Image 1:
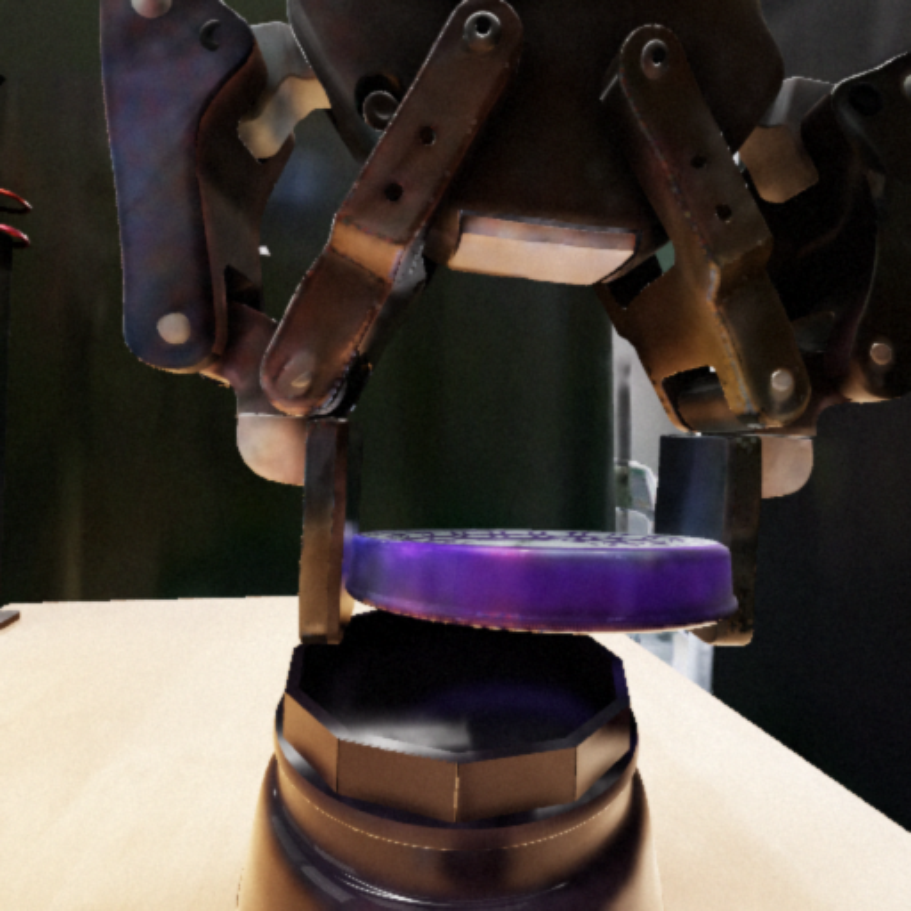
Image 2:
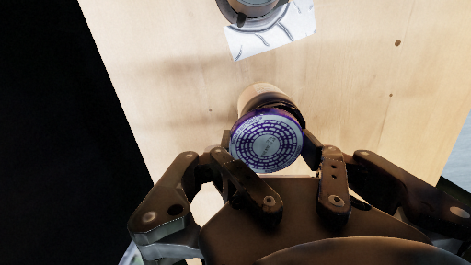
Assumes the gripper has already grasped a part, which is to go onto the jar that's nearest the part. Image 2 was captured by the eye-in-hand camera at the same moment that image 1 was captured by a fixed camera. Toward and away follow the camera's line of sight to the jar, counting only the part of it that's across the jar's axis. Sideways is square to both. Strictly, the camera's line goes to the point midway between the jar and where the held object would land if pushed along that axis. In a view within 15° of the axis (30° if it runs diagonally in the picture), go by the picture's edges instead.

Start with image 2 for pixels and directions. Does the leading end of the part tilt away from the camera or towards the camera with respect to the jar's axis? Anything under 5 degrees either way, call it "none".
Towards

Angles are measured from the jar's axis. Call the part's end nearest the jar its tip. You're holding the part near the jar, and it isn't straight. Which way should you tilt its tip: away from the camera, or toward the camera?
away
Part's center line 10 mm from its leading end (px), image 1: (528, 533)
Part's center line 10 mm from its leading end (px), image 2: (266, 147)
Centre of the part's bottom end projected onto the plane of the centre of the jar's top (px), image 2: (262, 135)
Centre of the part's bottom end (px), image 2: (264, 140)

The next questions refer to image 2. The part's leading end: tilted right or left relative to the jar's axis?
Right
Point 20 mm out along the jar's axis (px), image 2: (281, 144)
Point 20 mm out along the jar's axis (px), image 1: (460, 543)
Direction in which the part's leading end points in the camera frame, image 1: [-0.02, 0.99, -0.13]
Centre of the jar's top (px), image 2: (276, 134)
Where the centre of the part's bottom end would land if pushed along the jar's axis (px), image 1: (526, 650)
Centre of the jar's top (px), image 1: (457, 652)
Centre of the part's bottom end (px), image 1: (528, 588)

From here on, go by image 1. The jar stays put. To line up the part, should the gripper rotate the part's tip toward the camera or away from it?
Rotate the tip 7° away from the camera.

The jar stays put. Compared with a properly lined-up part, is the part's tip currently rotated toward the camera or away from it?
The tip is rotated 7° toward the camera.
